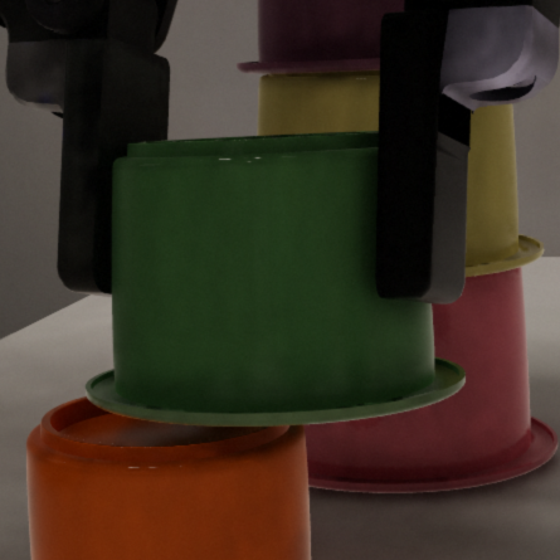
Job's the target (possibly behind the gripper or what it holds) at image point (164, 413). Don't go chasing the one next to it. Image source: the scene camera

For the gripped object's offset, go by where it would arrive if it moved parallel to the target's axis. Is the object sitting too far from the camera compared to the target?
No

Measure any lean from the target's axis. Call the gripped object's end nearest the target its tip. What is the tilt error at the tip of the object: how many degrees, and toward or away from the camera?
3° toward the camera

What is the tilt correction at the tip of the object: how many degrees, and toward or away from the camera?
3° away from the camera

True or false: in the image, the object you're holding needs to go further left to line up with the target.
True
